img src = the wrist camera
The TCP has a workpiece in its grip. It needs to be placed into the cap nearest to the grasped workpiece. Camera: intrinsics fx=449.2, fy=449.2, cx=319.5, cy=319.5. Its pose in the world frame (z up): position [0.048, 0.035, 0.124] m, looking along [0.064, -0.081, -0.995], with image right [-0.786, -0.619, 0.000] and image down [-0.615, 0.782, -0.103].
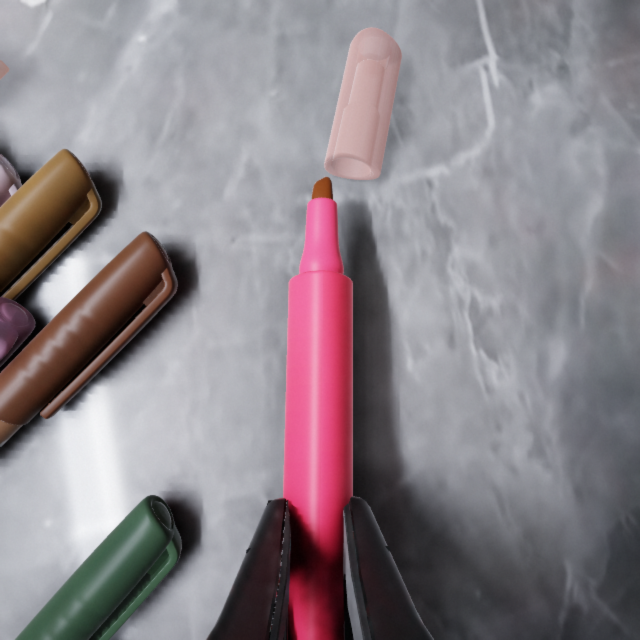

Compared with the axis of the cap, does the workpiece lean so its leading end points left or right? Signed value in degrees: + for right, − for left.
-10.3
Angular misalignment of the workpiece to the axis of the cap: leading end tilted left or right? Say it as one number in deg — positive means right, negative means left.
-10.3
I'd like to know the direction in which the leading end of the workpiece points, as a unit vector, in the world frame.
[0.61, -0.79, -0.08]
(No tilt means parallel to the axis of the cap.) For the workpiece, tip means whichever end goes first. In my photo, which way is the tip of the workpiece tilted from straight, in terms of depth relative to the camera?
Away from the camera
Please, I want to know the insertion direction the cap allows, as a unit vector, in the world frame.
[0.45, -0.89, 0.01]
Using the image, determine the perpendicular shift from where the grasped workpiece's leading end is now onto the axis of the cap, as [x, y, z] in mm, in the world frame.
[-5.2, -2.7, -9.4]
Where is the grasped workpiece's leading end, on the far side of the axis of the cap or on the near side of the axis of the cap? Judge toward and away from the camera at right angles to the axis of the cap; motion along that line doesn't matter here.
near side
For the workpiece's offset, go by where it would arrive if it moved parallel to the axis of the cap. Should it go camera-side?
No.
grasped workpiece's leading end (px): [324, 176]
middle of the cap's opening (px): [350, 168]
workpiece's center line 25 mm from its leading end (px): [323, 274]
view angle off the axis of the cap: 65.6°
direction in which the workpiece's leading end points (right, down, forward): [0.01, -0.98, 0.18]
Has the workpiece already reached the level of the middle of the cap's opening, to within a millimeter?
no
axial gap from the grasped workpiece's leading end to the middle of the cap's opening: 8 mm
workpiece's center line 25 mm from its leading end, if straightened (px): [304, 274]
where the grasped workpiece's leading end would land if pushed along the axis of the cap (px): [330, 147]
